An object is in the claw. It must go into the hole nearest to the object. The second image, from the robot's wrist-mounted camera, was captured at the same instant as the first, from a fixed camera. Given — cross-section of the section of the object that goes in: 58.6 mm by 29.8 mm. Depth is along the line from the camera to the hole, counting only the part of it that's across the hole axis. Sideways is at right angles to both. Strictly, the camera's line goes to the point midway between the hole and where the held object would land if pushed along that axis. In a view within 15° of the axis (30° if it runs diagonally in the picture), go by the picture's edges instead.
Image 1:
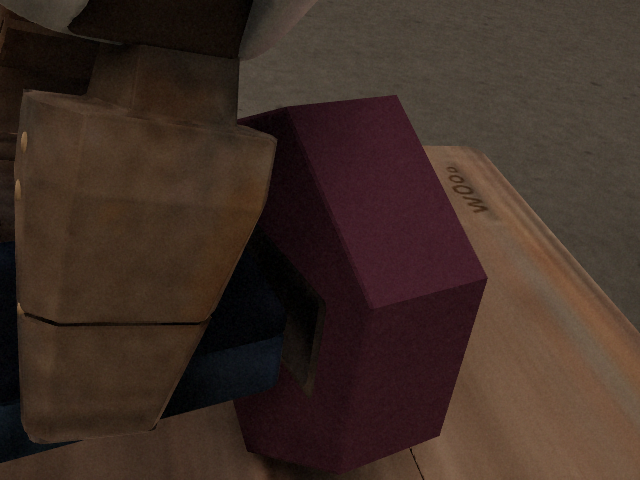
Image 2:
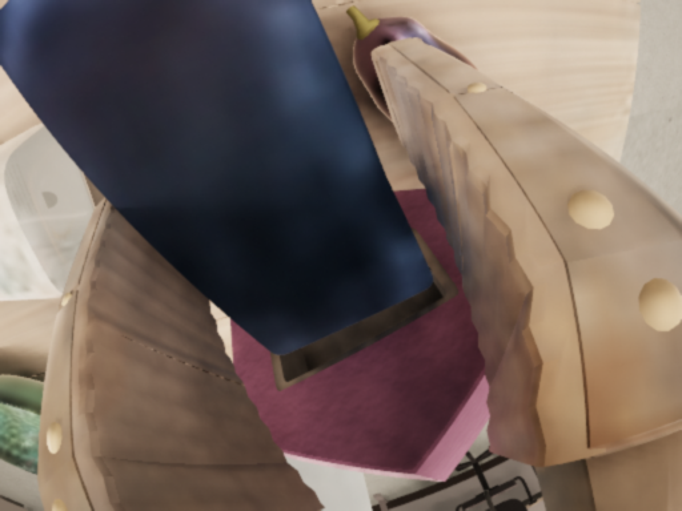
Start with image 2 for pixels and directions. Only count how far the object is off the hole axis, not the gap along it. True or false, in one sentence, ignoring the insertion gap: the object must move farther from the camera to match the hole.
False, it must not move farther from the camera.
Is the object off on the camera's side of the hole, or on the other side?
the other side
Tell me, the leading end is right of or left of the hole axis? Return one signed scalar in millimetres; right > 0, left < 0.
1.8
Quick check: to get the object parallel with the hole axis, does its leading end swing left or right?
right
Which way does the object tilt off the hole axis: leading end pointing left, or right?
left
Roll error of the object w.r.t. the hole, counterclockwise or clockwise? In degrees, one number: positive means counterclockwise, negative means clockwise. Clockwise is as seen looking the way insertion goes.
-2.3
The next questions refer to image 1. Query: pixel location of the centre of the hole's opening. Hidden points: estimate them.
[264, 287]
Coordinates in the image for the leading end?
[250, 292]
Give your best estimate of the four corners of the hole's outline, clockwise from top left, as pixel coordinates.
[227, 195], [319, 301], [305, 389], [221, 275]
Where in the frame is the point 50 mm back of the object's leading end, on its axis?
[91, 323]
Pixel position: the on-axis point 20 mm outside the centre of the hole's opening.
[206, 300]
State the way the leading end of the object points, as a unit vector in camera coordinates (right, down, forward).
[0.89, -0.15, 0.43]
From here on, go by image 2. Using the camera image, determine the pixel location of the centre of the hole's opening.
[349, 306]
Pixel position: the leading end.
[345, 294]
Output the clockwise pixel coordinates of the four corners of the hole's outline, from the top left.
[272, 313], [406, 233], [447, 294], [284, 383]
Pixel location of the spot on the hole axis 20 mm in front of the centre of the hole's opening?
[320, 274]
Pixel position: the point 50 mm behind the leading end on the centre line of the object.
[270, 184]
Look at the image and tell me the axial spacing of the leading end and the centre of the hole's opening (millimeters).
4.1 mm
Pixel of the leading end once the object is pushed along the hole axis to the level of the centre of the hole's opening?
[350, 300]
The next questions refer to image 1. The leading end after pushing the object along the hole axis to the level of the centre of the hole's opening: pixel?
[262, 290]
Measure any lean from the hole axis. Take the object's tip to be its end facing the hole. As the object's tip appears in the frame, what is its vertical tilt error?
Tip tilted down
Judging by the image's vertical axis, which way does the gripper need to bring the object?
Up
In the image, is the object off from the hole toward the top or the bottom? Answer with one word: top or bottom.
bottom
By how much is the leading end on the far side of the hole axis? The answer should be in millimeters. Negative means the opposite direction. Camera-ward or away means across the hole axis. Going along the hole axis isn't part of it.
2.4
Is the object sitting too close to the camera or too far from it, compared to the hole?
Too far
